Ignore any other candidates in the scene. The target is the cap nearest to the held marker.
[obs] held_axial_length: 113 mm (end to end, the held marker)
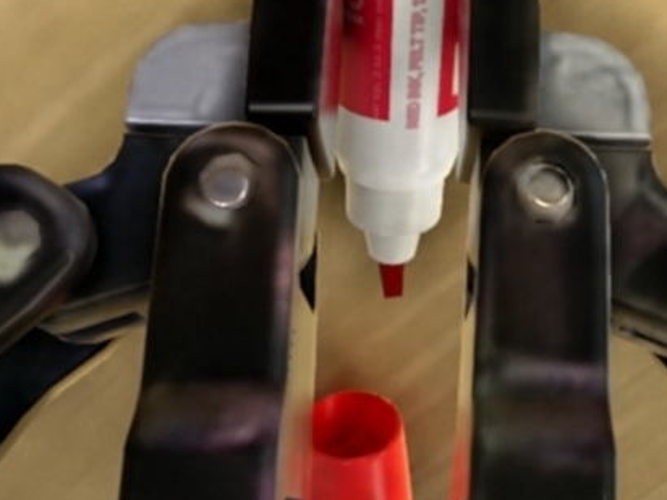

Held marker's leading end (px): (391, 292)
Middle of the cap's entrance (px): (350, 425)
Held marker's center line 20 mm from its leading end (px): (396, 169)
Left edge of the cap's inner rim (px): (303, 428)
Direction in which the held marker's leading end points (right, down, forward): [-0.07, 0.90, 0.43]
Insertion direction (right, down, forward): [-0.01, 0.91, 0.42]

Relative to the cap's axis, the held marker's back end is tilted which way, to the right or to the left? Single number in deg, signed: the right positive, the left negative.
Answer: 3.5

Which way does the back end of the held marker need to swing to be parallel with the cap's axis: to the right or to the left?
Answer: Left

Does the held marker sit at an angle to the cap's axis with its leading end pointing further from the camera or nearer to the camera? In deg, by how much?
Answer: 1.1° further

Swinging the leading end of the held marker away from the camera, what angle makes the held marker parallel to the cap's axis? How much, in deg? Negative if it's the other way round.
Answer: -1.1
